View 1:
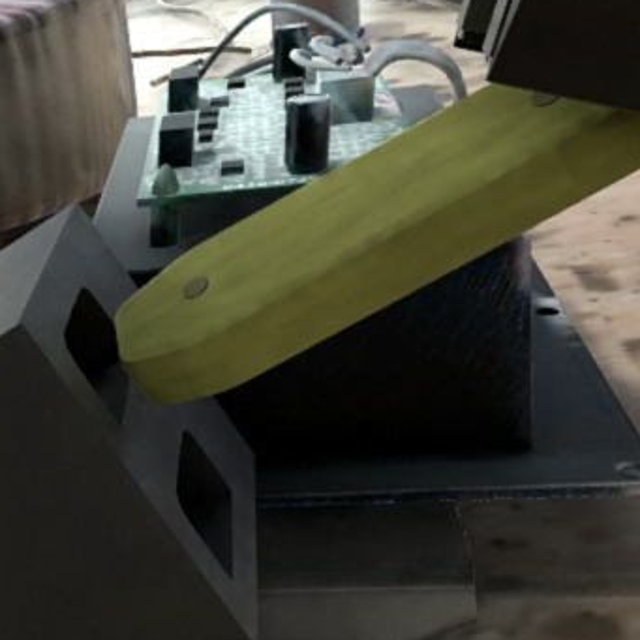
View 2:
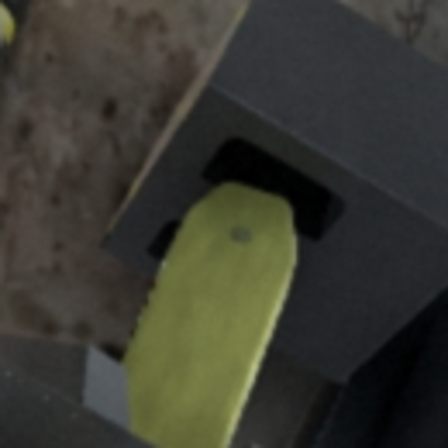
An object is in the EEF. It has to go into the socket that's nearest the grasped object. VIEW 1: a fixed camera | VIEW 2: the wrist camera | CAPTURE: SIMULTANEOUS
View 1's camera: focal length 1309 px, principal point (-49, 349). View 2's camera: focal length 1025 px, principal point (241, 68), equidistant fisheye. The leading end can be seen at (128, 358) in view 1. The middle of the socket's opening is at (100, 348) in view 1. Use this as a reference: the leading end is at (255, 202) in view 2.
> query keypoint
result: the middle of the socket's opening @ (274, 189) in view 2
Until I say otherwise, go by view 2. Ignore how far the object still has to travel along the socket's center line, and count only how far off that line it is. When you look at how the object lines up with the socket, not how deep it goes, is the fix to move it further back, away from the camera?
No
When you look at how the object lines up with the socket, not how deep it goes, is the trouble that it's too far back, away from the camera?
Yes
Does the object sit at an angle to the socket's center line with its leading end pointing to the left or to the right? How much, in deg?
Right, 1°
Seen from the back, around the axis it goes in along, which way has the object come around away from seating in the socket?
Counterclockwise
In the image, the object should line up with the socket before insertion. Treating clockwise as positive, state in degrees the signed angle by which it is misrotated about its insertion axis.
-19°
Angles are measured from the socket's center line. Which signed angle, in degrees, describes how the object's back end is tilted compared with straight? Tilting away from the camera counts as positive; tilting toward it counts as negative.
+3°
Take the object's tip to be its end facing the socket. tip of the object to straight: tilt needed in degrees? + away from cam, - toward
+3°
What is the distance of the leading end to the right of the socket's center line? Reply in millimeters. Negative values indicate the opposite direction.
-2.5
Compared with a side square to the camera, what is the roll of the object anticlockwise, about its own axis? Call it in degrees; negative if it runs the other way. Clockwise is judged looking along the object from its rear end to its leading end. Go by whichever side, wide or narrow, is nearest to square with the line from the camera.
8
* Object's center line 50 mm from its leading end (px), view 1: (482, 171)
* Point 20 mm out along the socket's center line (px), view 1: (226, 272)
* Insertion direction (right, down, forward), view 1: [-0.79, 0.50, 0.37]
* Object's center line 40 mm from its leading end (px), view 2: (185, 368)
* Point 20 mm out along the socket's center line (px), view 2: (246, 261)
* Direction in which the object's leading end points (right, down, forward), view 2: [0.29, -0.57, 0.77]
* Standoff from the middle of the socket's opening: 2.9 mm
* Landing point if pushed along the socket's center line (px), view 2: (259, 192)
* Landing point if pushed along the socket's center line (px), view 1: (110, 369)
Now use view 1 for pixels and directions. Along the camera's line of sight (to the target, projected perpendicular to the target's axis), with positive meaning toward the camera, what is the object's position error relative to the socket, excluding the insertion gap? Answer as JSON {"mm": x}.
{"mm": 1.2}
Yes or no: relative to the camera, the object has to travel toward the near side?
No
